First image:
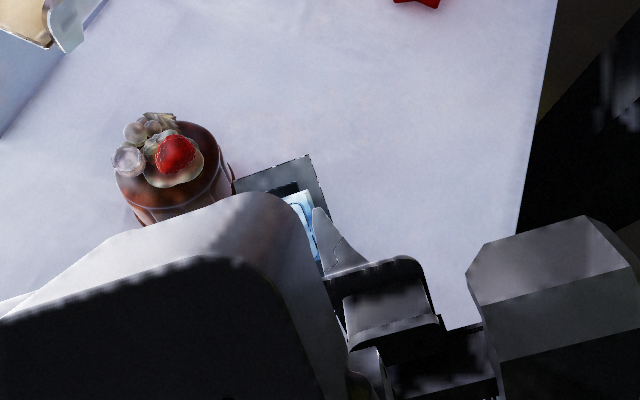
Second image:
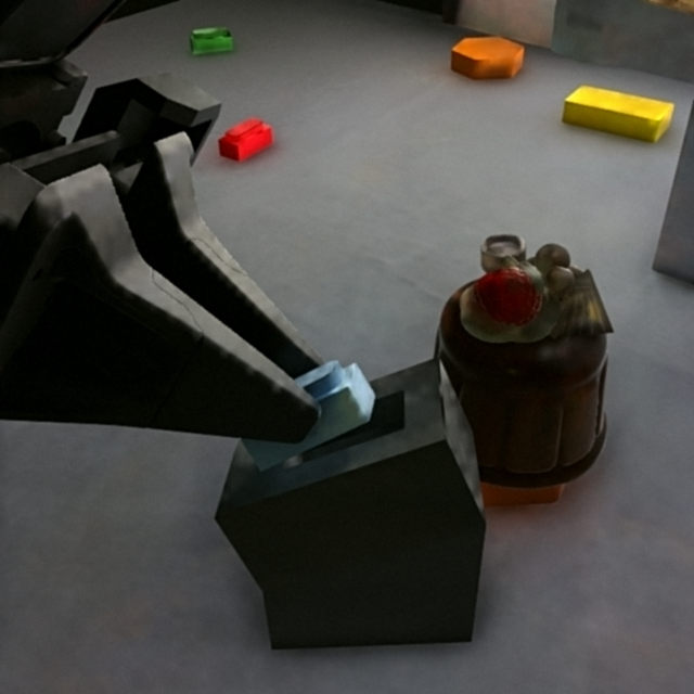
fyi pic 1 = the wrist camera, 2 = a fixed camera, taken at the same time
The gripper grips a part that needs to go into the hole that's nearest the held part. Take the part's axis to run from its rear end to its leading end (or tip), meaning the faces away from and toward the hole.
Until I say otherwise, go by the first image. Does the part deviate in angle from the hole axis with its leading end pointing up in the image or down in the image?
up
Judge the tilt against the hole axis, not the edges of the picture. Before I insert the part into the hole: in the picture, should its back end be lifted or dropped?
Lifted
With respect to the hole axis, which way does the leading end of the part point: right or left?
right
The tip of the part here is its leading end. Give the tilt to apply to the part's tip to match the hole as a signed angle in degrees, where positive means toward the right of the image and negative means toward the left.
-6°
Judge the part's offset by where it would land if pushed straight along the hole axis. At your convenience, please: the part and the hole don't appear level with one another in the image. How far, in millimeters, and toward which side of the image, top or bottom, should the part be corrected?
Toward the top, 2 mm
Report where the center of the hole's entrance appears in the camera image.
[289, 219]
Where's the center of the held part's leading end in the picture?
[303, 225]
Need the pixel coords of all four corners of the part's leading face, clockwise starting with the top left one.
[276, 199], [308, 188], [330, 250], [299, 260]
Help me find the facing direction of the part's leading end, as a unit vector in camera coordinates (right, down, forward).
[0.11, -0.18, 0.98]
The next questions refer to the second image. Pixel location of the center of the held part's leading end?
[318, 432]
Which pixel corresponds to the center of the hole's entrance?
[344, 428]
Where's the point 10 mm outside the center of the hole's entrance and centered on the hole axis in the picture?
[328, 398]
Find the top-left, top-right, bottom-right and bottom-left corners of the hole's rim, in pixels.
[290, 429], [404, 389], [404, 428], [282, 470]
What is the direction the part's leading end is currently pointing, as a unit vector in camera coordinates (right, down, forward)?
[0.50, 0.83, 0.24]
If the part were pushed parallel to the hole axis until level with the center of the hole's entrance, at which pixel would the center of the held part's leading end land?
[326, 447]
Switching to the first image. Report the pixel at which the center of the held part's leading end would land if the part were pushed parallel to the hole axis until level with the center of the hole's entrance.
[304, 224]
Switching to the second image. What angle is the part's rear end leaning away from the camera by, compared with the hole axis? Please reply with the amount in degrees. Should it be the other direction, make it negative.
+11
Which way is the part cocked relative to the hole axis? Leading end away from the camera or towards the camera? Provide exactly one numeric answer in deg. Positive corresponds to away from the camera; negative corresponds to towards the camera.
-11
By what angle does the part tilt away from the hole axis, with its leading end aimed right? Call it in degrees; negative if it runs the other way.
+3
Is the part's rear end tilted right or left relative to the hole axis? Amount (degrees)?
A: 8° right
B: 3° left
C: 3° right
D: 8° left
B
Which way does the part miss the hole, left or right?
left
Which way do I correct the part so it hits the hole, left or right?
right
